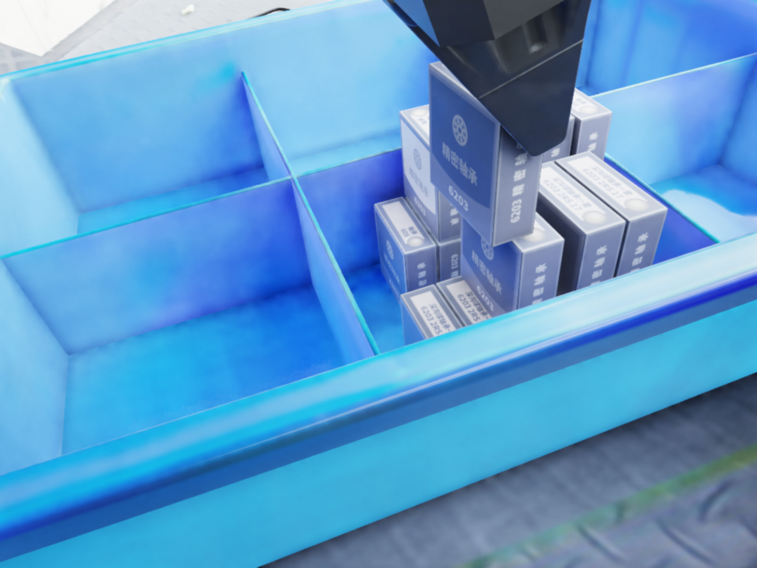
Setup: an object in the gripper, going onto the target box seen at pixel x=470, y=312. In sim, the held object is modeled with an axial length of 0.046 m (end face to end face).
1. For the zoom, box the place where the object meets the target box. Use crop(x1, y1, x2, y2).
crop(200, 0, 640, 440)
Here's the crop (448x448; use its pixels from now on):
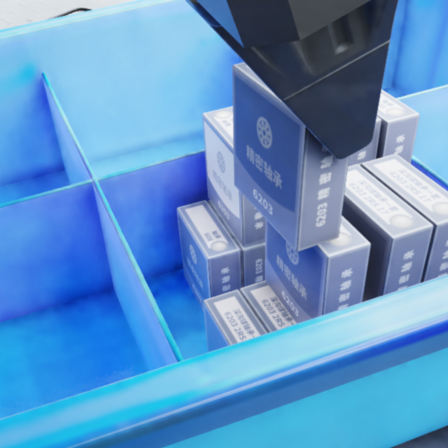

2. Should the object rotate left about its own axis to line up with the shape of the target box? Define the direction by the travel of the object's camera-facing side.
Yes

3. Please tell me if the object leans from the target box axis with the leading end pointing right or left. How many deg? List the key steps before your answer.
Leading end at [282, 210]
30 mm back along its center line: [286, 131]
If it were straight, that would be at [285, 131]
The difference has a component of 1.8 px right
At about 3.22 px/mm, that's 1.8 / 3.22 = 0.6 mm
Its tail end leans asin(0.6 / 30) = 1° that way, so its leading end points left
Answer: Left, 1°

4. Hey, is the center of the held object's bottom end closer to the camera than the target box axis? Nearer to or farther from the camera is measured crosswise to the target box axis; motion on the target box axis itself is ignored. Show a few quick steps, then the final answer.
Leading end at [282, 210], target box at [275, 318]
Gap along the axis ≈ 45.9 mm
Pushed straight on, it lands at [280, 305]
Its miss has a component of 12.9 px farther from the camera
Scale that way ≈ 1.76 px/mm
Offset = 12.9 / 1.76 = 7.3 mm
Answer: No

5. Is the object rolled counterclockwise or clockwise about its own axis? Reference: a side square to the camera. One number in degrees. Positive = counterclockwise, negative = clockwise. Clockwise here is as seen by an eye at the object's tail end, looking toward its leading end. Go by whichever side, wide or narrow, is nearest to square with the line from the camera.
31

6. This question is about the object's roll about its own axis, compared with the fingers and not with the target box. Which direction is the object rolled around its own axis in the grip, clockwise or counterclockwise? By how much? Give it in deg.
Counterclockwise, 7°
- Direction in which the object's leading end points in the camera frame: [0.07, 0.74, 0.67]
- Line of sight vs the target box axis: 45°
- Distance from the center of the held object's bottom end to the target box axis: 7.5 mm
